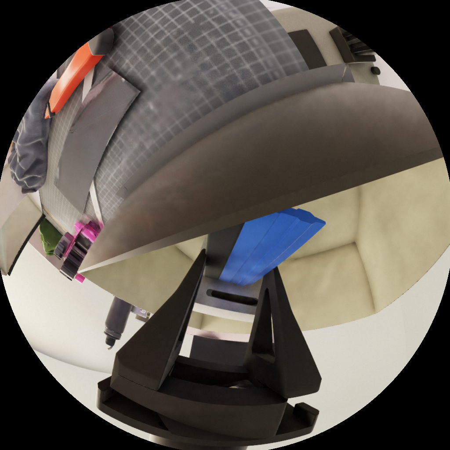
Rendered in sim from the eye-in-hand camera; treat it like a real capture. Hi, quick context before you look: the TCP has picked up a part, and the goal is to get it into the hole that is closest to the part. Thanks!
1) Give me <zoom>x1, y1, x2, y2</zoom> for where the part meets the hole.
<zoom>140, 150, 310, 320</zoom>
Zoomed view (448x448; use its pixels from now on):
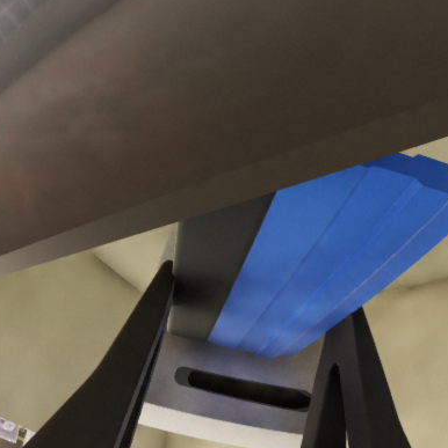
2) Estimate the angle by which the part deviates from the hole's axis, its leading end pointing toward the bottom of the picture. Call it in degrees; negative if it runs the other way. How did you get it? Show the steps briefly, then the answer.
Leading end at [230, 342]
50 mm back along its center line: [267, 289]
If it were straight, that would be at [284, 265]
The difference has a component of 24.9 px toward the bottom of the picture
At about 3.84 px/mm, that's 24.9 / 3.84 = 6.5 mm
Its back end leans asin(6.5 / 50) = 7° that way, so its leading end points toward the top of the picture
Final answer: -7
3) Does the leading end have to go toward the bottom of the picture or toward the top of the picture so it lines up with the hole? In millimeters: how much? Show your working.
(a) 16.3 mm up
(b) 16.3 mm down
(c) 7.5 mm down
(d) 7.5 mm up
Leading end at [230, 342], hole at [254, 392]
Gap along the axis ≈ 2.2 mm
Pushed straight in, it lands at [229, 344]
Its miss has a component of 46.4 px toward the top of the picture
Scale that way ≈ 2.84 px/mm
Offset = 46.4 / 2.84 = 16.3 mm
Final answer: b
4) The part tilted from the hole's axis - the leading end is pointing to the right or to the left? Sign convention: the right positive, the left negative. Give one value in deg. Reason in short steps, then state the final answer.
Leading end at [230, 342]
50 mm back along its center line: [267, 289]
If it were straight, that would be at [284, 265]
The difference has a component of 17.9 px to the left
At about 4.21 px/mm, that's 17.9 / 4.21 = 4.3 mm
Its back end leans asin(4.3 / 50) = 5° that way, so its leading end points to the right
Final answer: 5
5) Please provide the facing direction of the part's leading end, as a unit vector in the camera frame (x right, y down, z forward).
[-0.15, 0.54, 0.83]
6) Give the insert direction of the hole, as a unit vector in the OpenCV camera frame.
[-0.23, 0.64, 0.74]
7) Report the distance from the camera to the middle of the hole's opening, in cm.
13.8 cm
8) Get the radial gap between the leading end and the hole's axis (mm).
18.3 mm
